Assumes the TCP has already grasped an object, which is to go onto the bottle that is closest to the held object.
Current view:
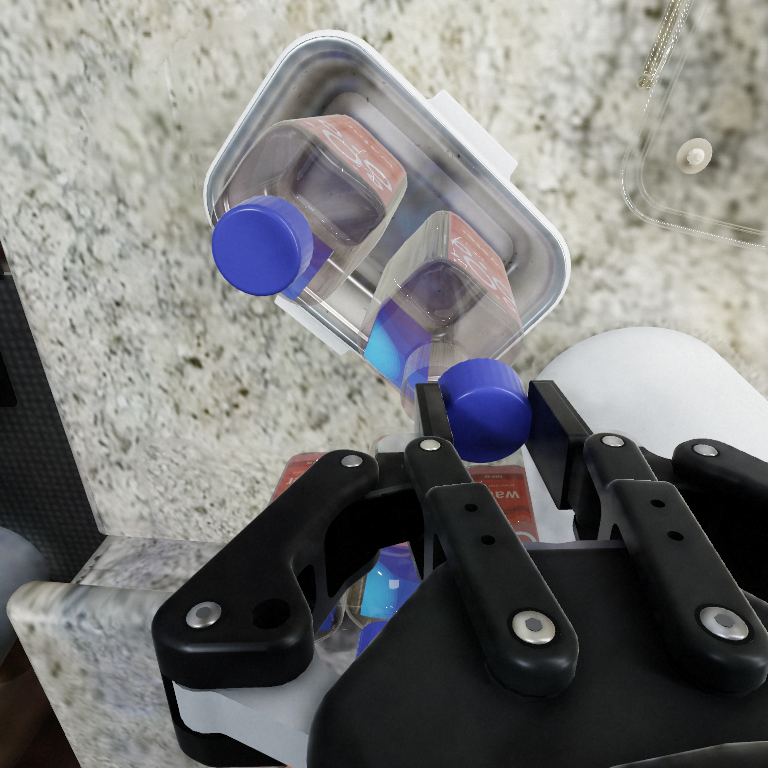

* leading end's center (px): (477,398)
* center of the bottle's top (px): (435,397)
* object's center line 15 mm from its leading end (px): (484,425)
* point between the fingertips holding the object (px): (482,410)
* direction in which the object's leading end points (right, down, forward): [-0.01, -0.54, 0.84]
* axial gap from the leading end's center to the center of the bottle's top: 10.3 mm
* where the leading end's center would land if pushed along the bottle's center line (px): (476,384)

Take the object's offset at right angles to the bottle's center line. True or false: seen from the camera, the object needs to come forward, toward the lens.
False

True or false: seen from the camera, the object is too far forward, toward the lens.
True

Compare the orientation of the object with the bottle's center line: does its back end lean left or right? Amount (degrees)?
right, 7°

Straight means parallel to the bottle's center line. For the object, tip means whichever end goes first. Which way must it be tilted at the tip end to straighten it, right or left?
right

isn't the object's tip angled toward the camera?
yes

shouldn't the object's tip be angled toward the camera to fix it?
no
